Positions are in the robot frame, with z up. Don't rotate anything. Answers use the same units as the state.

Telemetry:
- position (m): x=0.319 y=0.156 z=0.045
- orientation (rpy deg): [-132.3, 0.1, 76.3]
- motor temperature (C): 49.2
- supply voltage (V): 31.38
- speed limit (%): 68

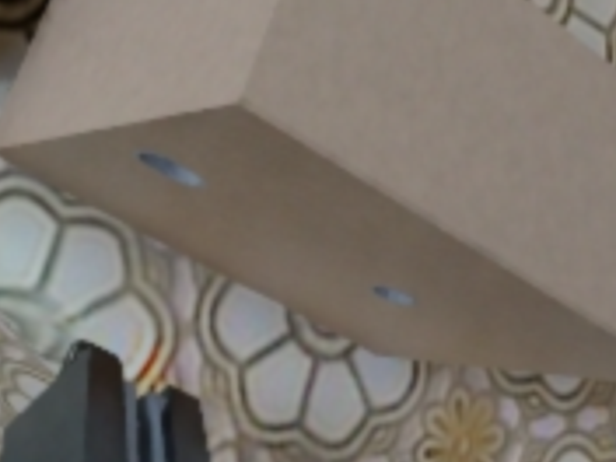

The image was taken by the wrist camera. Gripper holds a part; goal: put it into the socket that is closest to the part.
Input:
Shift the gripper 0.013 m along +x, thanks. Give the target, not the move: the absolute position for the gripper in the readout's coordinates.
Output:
x=0.332 y=0.156 z=0.045
